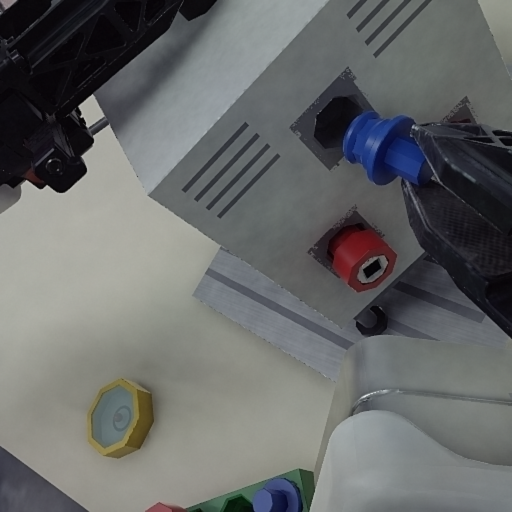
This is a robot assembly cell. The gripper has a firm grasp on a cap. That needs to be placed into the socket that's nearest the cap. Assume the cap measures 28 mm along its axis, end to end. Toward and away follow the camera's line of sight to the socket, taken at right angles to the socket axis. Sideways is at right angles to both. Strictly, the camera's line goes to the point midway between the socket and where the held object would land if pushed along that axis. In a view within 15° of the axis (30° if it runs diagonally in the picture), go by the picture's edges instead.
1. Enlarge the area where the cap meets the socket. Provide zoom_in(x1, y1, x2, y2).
zoom_in(250, 60, 460, 270)
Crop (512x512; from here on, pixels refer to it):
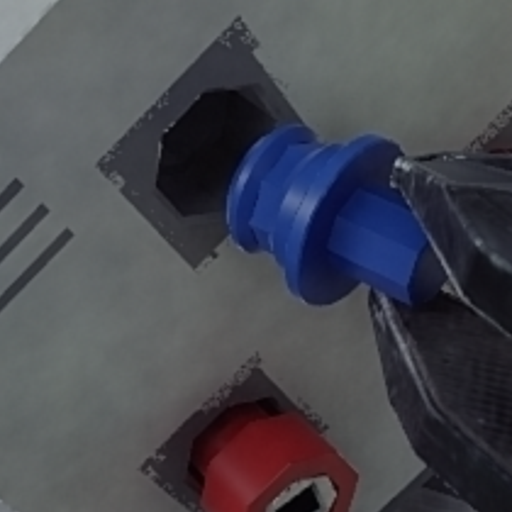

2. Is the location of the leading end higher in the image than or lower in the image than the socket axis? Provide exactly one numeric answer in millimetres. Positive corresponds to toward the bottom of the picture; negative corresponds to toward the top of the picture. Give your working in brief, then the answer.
Leading end at [261, 183], socket at [218, 156]
Gap along the axis ≈ 10.7 mm
Pushed straight in, it lands at [220, 150]
Its miss has a component of 5.3 px toward the top of the picture
Scale that way ≈ 7.35 px/mm
Offset = 5.3 / 7.35 = 0.7 mm
Answer: -0.7

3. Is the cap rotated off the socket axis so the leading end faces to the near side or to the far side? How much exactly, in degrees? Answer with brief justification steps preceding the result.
If it were straight, the cap would be seen about 43° from end-on
It's seen about 59° from end-on
Its rear end leans 59 - 43 = 16° to the far side, so its leading end points to the near side
Answer: 16° to the near side

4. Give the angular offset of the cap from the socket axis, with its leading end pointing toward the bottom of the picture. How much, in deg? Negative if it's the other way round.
12
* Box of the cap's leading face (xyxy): [219, 121, 301, 242]
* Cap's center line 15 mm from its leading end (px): [351, 224]
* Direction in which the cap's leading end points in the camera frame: [-0.68, -0.48, 0.55]
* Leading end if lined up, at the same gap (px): [259, 188]
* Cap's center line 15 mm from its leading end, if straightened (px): [324, 233]
